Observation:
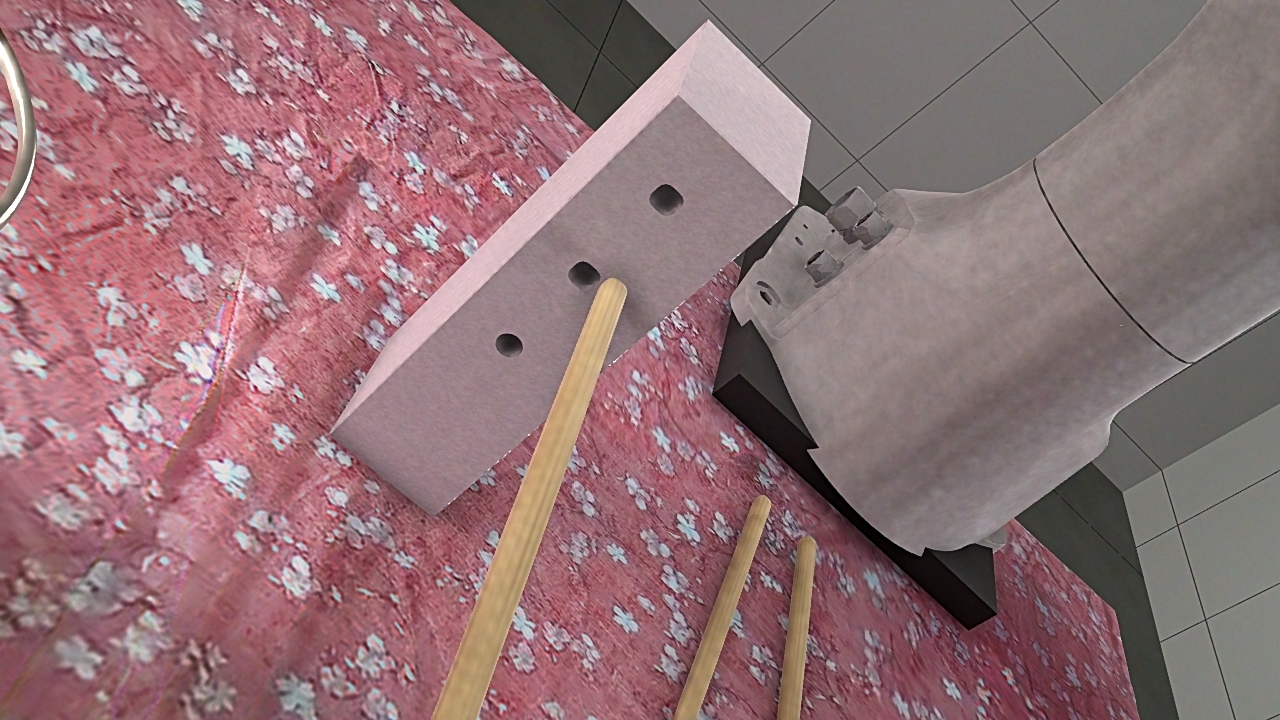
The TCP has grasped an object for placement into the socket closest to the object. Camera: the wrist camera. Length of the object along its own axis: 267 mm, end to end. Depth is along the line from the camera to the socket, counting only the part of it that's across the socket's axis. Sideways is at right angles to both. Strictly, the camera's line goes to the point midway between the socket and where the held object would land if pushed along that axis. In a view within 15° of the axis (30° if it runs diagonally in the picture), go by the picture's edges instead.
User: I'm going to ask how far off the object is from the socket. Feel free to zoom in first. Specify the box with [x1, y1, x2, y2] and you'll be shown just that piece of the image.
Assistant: [510, 180, 700, 370]
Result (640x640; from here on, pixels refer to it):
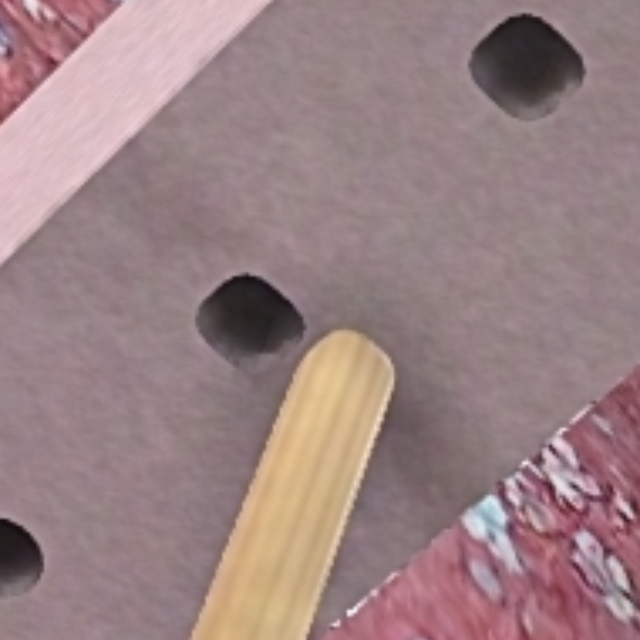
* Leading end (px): (352, 359)
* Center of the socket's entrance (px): (249, 324)
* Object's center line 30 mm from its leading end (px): (278, 556)
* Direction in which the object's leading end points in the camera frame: [0.16, -0.52, 0.84]
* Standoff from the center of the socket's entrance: 4 mm
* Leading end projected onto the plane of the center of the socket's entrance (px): (361, 335)
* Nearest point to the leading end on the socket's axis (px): (239, 348)
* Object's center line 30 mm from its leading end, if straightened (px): (274, 560)
